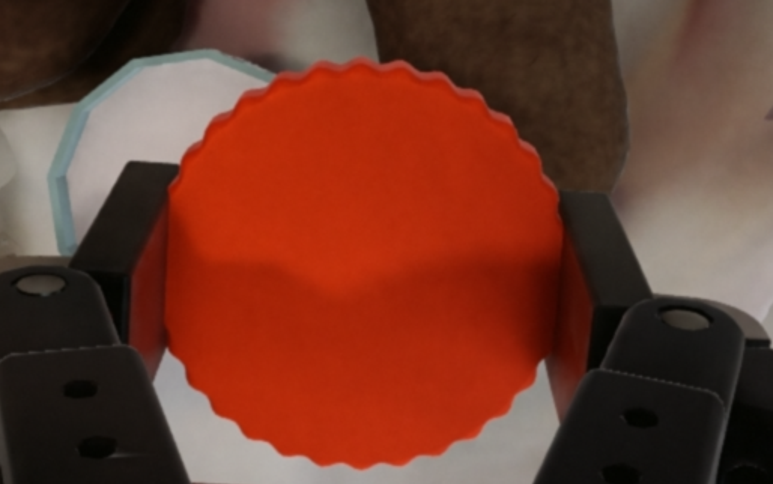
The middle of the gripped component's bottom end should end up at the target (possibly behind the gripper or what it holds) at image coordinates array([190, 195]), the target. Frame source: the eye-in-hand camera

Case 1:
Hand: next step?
Swing the gripped component's tail end 4.2° left and 7.8° up in the image, pivoting on its leading end. Shift the gripped component 30.1 mm left and 4.0 mm up in the image. Then guide it straight on.
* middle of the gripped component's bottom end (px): [361, 257]
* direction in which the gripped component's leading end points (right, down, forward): [-0.01, -0.19, 0.98]
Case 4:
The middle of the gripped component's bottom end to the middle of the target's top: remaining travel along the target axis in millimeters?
Hard to tell from nearly end-on: roughly 18 to 41 mm. A look from the side would help.
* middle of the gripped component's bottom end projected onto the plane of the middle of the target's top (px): [382, 222]
